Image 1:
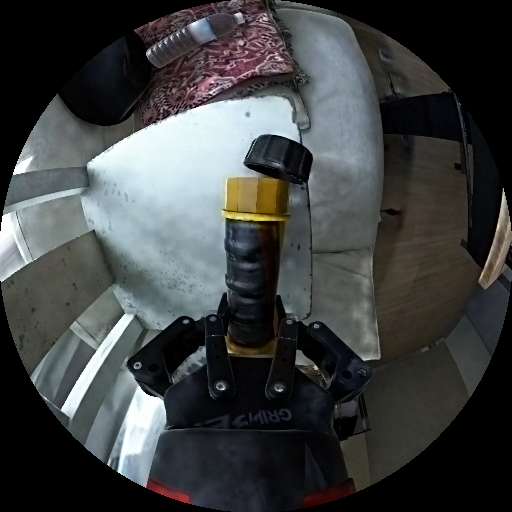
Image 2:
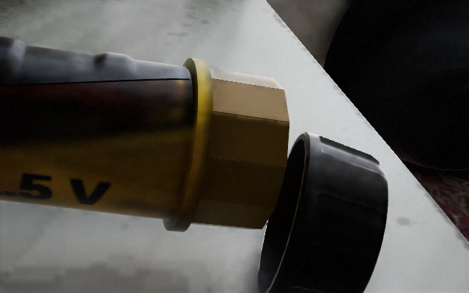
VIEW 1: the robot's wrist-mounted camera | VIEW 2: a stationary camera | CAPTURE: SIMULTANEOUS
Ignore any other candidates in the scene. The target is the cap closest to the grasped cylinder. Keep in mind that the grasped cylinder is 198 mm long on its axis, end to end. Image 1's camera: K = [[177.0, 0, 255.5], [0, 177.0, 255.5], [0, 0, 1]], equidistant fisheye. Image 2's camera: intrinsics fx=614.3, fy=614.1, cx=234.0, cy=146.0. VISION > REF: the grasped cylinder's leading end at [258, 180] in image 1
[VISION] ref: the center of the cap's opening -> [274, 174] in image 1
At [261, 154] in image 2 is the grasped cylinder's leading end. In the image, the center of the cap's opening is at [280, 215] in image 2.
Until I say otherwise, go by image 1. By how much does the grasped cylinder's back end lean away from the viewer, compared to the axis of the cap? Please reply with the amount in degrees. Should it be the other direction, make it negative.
0

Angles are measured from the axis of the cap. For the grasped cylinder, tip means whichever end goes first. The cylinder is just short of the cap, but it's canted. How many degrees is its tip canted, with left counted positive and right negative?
+15°

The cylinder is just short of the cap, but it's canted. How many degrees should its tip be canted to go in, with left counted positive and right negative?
-15°

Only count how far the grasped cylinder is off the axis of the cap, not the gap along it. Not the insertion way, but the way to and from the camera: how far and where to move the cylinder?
12.5 mm farther from the camera
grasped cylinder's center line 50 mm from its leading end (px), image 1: [254, 247]
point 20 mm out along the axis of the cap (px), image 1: [266, 197]
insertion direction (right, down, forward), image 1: [0.30, -0.89, -0.33]
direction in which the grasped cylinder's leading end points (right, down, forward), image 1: [0.06, -0.94, -0.33]
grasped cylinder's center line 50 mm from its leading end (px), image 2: [92, 133]
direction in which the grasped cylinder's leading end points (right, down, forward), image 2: [0.96, 0.12, 0.26]
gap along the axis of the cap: 1.01 cm
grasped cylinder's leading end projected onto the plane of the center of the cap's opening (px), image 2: [293, 163]
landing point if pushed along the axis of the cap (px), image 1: [262, 167]
